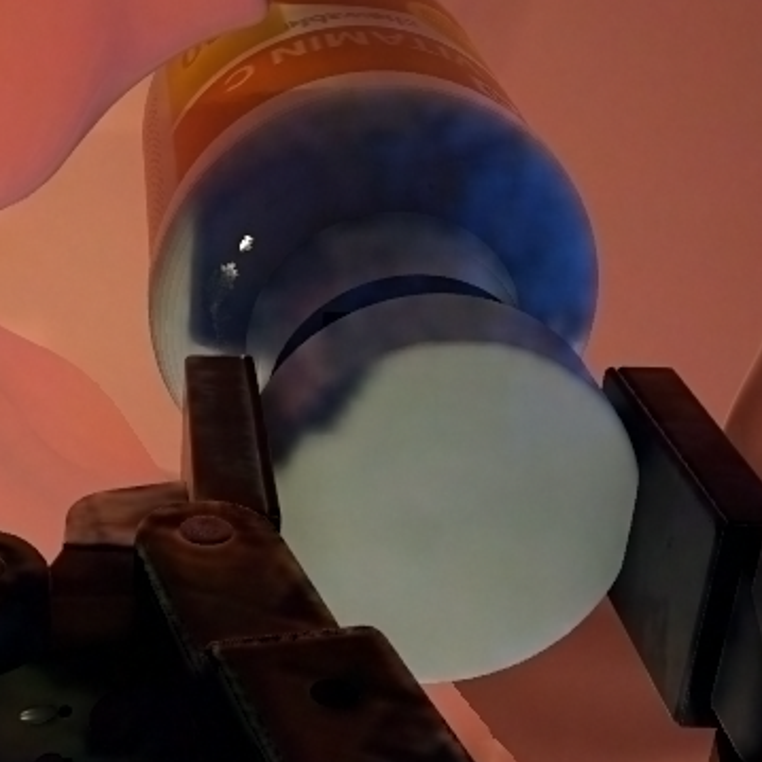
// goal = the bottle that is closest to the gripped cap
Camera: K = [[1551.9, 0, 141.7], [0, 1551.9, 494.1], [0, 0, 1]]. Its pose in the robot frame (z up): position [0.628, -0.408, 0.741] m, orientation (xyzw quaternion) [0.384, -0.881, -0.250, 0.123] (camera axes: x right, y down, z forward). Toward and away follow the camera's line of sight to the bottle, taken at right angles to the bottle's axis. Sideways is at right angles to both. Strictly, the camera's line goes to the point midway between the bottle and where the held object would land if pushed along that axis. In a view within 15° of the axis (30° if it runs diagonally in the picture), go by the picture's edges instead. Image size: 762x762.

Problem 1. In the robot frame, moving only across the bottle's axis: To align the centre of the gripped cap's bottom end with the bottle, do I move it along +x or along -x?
+x
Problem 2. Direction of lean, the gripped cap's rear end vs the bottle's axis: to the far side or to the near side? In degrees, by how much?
Near side, 4 degrees
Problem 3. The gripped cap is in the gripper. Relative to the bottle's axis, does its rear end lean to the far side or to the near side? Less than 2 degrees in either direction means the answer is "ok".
Near side
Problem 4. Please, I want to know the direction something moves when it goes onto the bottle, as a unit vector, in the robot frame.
[0.00, 0.00, -1.00]
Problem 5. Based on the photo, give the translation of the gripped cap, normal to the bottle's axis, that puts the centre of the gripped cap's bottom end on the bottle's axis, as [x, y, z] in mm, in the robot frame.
[1.6, -1.1, 0.0]
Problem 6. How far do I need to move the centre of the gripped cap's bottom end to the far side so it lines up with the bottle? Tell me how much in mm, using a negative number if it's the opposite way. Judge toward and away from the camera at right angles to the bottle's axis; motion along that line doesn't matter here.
-2
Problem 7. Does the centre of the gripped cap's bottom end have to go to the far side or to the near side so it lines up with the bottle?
Near side
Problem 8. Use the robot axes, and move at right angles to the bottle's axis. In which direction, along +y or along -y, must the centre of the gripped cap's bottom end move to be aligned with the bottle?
-y
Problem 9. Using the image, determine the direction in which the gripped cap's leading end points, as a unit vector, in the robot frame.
[-0.07, 0.04, -1.00]
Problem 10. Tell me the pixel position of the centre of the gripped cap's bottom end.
[423, 467]
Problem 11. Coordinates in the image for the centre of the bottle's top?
[404, 402]
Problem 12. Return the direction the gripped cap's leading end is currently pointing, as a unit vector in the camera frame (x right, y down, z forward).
[-0.01, -0.47, 0.88]
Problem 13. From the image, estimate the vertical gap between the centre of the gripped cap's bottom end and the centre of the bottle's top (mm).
11 mm
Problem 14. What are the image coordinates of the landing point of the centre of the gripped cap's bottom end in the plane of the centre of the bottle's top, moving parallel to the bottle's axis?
[405, 417]
